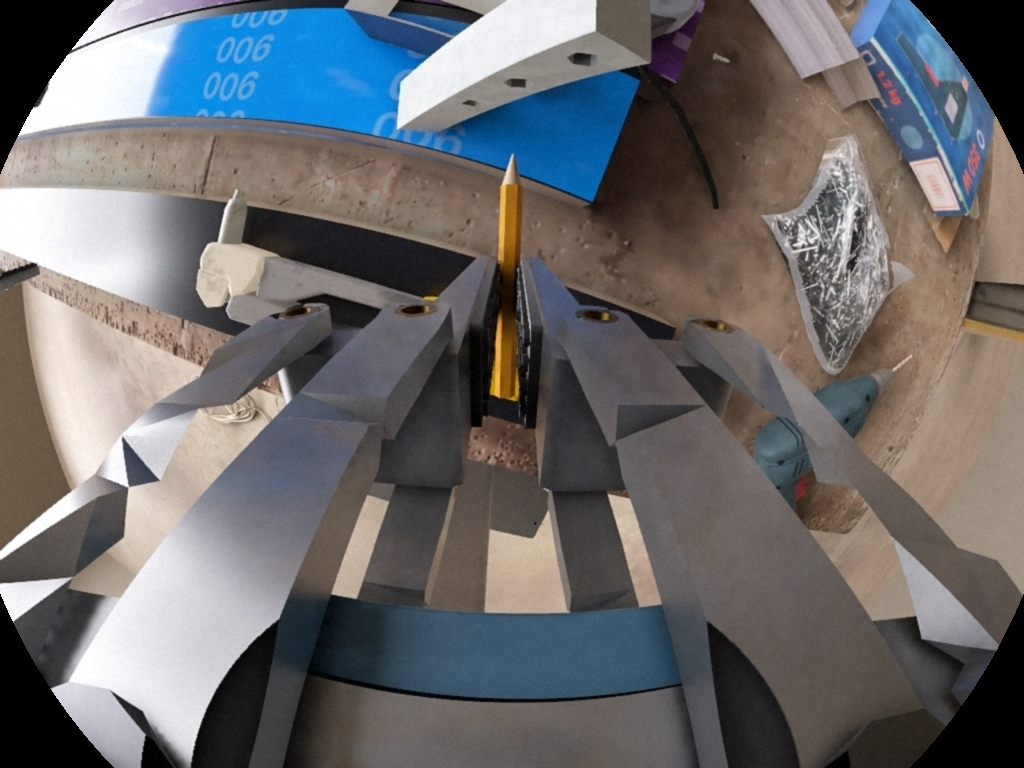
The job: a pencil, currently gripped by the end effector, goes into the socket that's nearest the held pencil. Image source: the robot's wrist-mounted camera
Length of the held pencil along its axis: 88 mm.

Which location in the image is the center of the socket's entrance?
(518, 83)
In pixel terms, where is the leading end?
(513, 154)
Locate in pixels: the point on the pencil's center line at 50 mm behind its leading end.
(508, 293)
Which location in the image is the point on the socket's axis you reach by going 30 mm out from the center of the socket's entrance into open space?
(513, 158)
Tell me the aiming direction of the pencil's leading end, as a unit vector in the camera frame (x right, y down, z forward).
[0.03, -0.95, -0.32]
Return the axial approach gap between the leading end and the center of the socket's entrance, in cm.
2.9 cm
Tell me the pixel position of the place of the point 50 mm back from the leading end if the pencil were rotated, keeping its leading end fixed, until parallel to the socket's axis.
(505, 291)
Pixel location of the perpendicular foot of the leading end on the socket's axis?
(513, 155)
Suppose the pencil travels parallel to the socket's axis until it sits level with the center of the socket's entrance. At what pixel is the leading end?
(517, 81)
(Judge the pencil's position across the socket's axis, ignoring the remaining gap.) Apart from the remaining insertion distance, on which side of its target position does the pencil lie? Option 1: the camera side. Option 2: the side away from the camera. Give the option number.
1
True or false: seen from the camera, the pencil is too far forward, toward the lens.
True
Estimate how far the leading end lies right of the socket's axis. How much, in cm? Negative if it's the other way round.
0.0
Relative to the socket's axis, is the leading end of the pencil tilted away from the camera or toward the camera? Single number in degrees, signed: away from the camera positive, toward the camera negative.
5.0
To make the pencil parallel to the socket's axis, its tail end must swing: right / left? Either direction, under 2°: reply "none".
none
